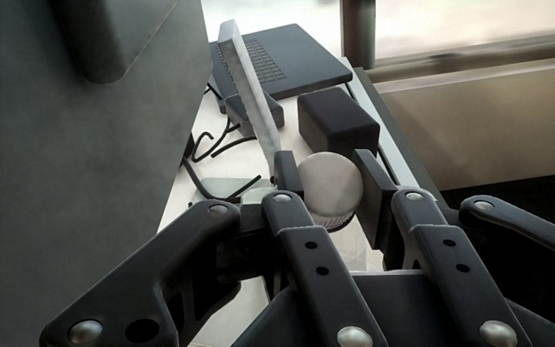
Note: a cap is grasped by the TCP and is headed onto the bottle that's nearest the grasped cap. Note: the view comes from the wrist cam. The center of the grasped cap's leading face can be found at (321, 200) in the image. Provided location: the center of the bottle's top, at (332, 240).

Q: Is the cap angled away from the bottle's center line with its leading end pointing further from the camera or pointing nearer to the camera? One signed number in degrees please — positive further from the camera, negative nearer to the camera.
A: 29

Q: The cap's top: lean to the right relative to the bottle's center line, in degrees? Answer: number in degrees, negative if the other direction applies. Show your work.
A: Leading end at (321, 200)
10 mm back along its center line: (326, 189)
If it were straight, that would be at (319, 179)
The difference has a component of 5.5 px to the right
At about 2.72 px/mm, that's 5.5 / 2.72 = 2.0 mm
Its top leans asin(2.0 / 10) = 12° that way, so its leading end points to the left
So: 12

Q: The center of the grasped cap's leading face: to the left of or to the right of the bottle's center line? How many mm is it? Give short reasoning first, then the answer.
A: Leading end at (321, 200), bottle at (332, 240)
Gap along the axis ≈ 18.1 mm
Pushed straight on, it lands at (323, 234)
Its miss has a component of 8.0 px to the left
Scale that way ≈ 2.48 px/mm
Offset = 8.0 / 2.48 = 3.2 mm
So: 3.2 mm left

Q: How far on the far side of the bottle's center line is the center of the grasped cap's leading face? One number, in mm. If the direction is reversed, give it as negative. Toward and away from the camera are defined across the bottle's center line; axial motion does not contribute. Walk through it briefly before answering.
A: Leading end at (321, 200), bottle at (332, 240)
Gap along the axis ≈ 18.1 mm
Pushed straight on, it lands at (323, 234)
Its miss has a component of 6.0 px further from the camera
Scale that way ≈ 1.71 px/mm
Offset = 6.0 / 1.71 = 3.5 mm
So: 3.5

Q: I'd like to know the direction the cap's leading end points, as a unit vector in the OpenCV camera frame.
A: [-0.08, 0.44, 0.90]

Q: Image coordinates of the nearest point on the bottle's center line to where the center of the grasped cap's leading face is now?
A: (330, 205)

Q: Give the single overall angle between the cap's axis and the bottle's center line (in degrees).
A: 31
